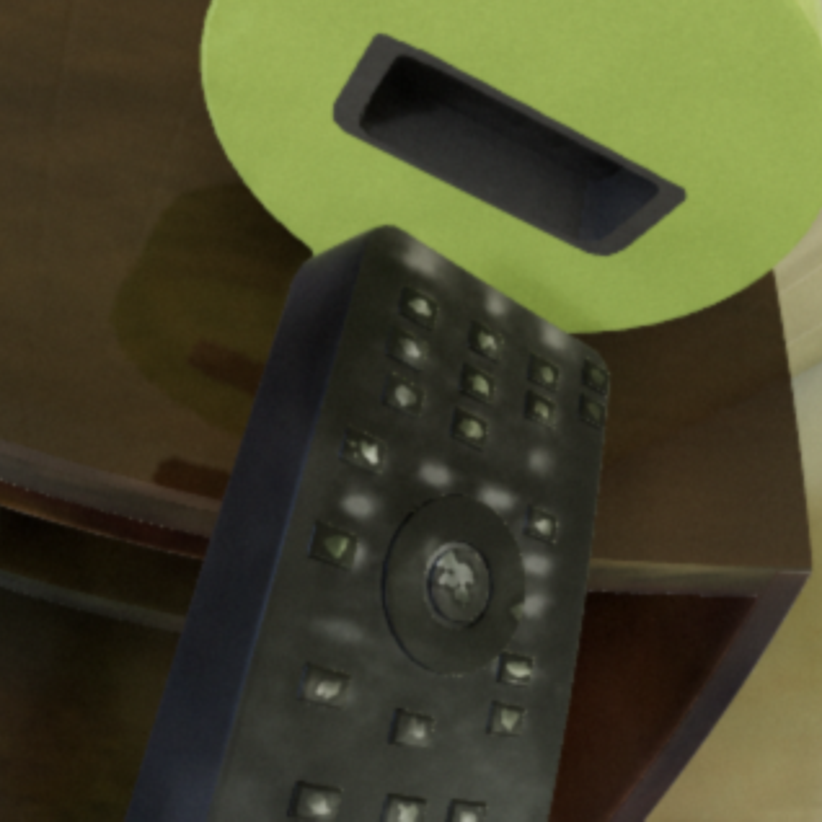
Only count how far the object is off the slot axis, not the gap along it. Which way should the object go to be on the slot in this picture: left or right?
right
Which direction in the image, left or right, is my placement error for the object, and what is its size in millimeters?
Left, 1 mm
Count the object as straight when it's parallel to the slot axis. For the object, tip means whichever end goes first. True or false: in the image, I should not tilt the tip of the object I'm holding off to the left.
True
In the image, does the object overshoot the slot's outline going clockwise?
Yes.
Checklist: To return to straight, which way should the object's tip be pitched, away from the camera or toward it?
The tip should be pitched 3° away from the camera.
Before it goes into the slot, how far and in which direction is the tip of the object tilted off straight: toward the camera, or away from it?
3° toward the camera
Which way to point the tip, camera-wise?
Away from the camera.
